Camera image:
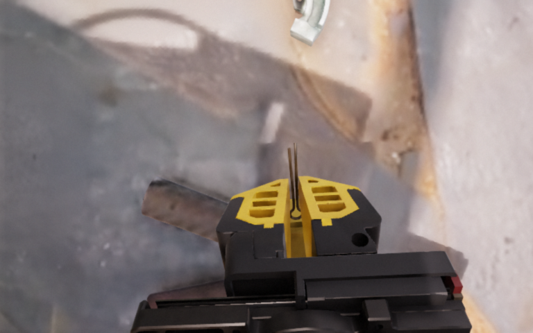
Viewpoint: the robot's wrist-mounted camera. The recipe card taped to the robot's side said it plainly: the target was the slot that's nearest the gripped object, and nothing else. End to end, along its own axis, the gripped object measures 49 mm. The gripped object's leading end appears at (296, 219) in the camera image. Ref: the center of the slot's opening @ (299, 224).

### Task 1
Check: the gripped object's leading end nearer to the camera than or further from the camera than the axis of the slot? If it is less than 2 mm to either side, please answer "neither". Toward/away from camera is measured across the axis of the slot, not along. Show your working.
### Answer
Leading end at (296, 219), slot at (299, 224)
Gap along the axis ≈ 3.0 mm
Pushed straight in, it lands at (296, 224)
Its miss has a component of 0.4 px further from the camera
Scale that way ≈ 0.97 px/mm
Offset = 0.4 / 0.97 = 0.4 mm
Answer: neither

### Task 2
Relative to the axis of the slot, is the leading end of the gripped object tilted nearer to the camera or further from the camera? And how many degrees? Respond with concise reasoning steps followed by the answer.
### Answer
Leading end at (296, 219)
30 mm back along its center line: (293, 175)
If it were straight, that would be at (293, 171)
The difference has a component of 3.7 px nearer to the camera
At about 0.81 px/mm, that's 3.7 / 0.81 = 4.6 mm
Its back end leans asin(4.6 / 30) = 9° that way, so its leading end points further from the camera
Answer: Further, 9°
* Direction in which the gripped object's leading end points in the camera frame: [0.09, 0.84, 0.54]
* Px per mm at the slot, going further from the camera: 1.0
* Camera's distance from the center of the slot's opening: 21.9 cm
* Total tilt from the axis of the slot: 9°
